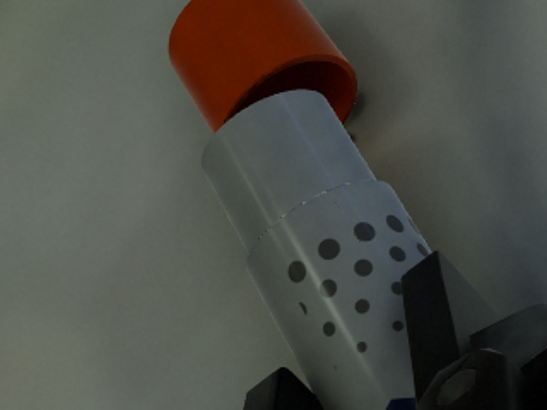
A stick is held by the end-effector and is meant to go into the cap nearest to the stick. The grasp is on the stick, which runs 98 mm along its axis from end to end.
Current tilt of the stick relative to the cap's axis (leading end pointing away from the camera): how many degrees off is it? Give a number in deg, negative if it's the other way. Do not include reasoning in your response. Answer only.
-9
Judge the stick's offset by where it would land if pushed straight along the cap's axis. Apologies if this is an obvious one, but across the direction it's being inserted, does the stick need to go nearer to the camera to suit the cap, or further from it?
further
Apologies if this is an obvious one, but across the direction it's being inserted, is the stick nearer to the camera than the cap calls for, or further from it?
nearer
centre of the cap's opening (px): x=291, y=115
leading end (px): x=265, y=136
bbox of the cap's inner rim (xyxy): [228, 60, 353, 166]
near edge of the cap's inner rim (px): x=267, y=78
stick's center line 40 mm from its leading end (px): x=384, y=340
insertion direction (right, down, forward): [-0.48, -0.73, 0.48]
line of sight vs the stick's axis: 63°
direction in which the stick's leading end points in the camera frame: [-0.47, -0.81, 0.34]
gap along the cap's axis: 7.7 mm
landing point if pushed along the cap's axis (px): x=245, y=106
